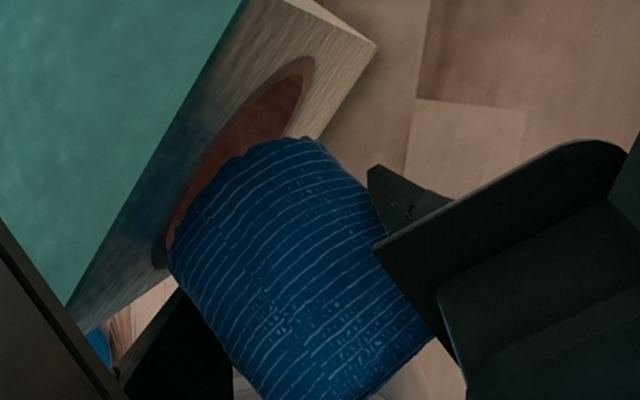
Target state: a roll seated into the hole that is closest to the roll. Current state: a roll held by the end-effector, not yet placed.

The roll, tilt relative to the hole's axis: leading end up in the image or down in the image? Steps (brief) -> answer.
Leading end at [244, 199]
50 mm back along its center line: [372, 361]
If it were straight, that would be at [407, 319]
The difference has a component of 50.7 px down in the image
At about 4.3 px/mm, that's 50.7 / 4.3 = 11.8 mm
Its back end leans asin(11.8 / 50) = 14° that way, so its leading end points up in the image
Answer: Up
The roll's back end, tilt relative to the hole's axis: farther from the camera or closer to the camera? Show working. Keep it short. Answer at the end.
If it were straight, the roll would be seen about 80° from end-on
It's seen about 66° from end-on
Its back end leans 80 - 66 = 14° closer to the camera, so its leading end points farther from the camera
Answer: Closer
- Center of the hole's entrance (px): [237, 165]
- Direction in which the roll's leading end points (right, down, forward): [-0.61, -0.72, 0.32]
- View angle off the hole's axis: 78°
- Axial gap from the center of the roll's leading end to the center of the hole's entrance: 6.5 mm
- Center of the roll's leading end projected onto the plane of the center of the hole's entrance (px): [223, 184]
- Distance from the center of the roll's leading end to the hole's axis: 6.0 mm
